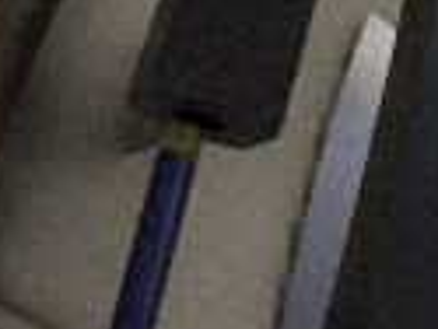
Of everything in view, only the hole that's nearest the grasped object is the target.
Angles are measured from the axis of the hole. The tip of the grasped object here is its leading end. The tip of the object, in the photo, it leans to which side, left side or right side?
left
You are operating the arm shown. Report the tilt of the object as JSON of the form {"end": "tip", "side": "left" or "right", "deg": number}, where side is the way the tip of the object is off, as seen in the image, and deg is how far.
{"end": "tip", "side": "left", "deg": 2}
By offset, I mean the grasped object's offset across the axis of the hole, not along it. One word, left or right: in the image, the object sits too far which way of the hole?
left
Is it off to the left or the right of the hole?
left
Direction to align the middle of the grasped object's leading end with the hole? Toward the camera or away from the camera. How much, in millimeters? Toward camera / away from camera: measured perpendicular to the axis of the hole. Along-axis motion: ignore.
Can't tell exactly from this view: somewhere between 8.0 mm toward and 2.0 mm away. A closer look or another angle would help.
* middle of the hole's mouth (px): (199, 120)
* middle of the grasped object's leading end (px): (185, 128)
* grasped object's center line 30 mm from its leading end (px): (146, 274)
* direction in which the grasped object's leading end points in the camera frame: [0.23, -0.94, 0.25]
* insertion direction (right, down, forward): [0.28, -0.95, 0.12]
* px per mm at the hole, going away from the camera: 1.5
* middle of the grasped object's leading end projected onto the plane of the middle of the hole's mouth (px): (187, 121)
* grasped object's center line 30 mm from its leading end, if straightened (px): (140, 276)
